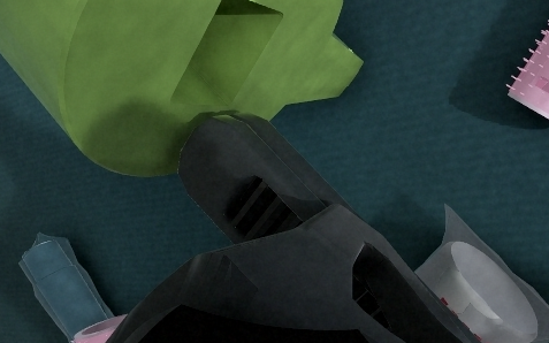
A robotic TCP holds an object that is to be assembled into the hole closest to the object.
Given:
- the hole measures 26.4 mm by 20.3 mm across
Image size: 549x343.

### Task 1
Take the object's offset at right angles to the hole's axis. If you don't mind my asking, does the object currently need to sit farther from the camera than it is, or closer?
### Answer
closer
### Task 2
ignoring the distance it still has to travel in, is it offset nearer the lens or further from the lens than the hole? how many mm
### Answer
further from the lens, 6 mm
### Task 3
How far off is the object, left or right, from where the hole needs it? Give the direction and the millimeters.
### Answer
15 mm left
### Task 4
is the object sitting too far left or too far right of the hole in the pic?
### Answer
too far left
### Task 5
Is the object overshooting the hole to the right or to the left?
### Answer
left
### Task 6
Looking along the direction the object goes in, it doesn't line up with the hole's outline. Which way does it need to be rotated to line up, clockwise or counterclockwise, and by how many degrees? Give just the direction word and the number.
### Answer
clockwise 3
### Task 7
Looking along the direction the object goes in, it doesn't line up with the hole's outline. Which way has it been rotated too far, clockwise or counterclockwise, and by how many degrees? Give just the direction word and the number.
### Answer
counterclockwise 3
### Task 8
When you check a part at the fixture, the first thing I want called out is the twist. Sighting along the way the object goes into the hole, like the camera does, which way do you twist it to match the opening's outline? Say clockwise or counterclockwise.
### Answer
clockwise
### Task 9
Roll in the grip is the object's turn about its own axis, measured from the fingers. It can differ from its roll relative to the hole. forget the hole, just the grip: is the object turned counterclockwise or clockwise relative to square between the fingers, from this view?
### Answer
counterclockwise
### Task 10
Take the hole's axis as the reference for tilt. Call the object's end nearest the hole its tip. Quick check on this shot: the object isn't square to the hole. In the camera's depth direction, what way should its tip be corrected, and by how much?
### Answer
Away from the camera, 6°
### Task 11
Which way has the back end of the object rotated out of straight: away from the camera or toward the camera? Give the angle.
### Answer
Away from the camera, 6°
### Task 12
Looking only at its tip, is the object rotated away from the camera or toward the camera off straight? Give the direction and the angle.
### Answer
Toward the camera, 6°
